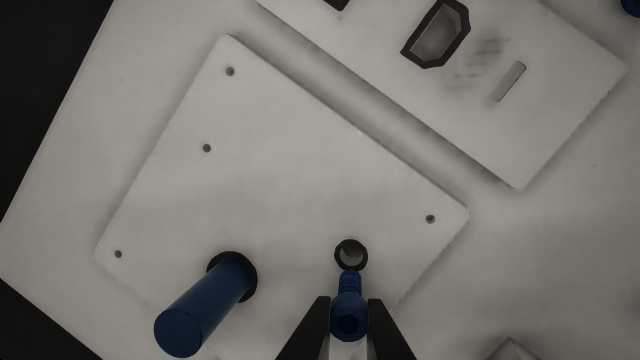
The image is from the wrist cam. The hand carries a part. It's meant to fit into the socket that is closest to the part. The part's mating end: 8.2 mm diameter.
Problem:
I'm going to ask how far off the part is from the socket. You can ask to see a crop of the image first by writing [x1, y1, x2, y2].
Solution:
[280, 200, 400, 320]
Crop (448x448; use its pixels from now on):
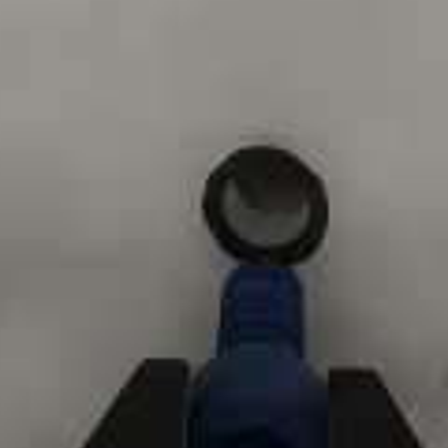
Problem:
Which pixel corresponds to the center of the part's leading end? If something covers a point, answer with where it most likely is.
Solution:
(262, 293)
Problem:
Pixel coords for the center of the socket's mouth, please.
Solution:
(265, 208)
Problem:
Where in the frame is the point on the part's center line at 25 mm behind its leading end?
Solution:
(255, 440)
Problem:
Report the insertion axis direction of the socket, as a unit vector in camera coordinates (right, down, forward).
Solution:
[0.17, -0.16, 0.97]
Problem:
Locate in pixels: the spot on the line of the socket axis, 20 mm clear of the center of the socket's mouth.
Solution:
(243, 287)
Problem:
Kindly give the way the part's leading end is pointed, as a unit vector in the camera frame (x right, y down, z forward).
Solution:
[0.10, -0.25, 0.96]
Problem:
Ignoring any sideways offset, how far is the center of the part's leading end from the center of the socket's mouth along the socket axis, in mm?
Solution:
2.6 mm
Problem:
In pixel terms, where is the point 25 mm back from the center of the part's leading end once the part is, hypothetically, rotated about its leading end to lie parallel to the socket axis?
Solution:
(233, 413)
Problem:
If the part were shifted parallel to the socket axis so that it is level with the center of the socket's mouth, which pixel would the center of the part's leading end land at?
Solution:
(265, 282)
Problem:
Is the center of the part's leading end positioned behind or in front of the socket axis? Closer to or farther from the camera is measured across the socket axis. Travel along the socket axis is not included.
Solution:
Behind
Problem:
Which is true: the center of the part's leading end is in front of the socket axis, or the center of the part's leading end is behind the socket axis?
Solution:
Behind
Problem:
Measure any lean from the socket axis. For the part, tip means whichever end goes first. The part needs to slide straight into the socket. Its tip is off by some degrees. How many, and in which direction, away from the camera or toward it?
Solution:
4 degrees, toward the camera.
